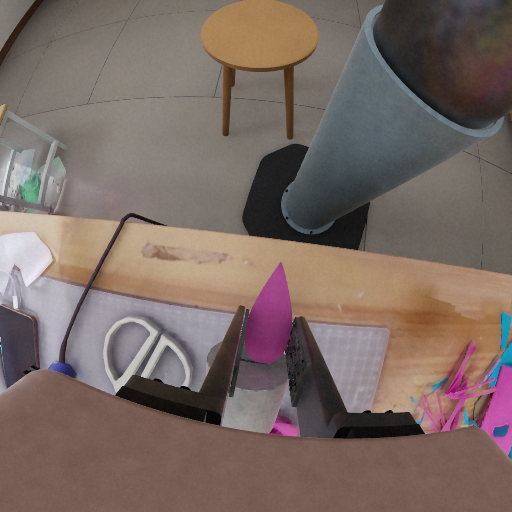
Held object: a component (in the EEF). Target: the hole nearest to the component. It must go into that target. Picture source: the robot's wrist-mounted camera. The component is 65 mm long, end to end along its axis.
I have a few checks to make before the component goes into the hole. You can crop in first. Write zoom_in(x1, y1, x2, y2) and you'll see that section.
zoom_in(160, 200, 340, 380)
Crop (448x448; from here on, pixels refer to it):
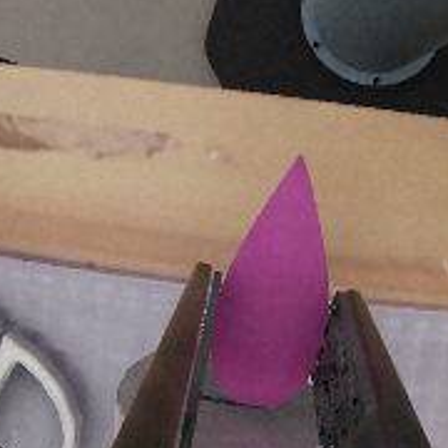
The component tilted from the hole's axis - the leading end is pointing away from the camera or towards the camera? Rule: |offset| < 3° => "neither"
neither
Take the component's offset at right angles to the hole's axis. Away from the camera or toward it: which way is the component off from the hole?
toward
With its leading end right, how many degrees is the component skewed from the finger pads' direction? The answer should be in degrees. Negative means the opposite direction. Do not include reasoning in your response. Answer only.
1.9
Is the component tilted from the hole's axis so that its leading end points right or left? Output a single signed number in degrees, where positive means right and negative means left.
1.2
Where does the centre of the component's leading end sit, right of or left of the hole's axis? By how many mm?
7.3 mm right
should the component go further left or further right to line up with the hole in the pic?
further left
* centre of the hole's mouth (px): [224, 401]
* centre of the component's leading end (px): [253, 404]
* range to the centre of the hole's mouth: 17.1 cm
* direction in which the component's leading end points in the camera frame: [-0.15, 0.96, 0.24]
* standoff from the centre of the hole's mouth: 2.6 mm
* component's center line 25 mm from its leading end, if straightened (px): [272, 321]
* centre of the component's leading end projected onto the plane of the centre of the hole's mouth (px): [251, 412]
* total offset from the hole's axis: 7.6 mm
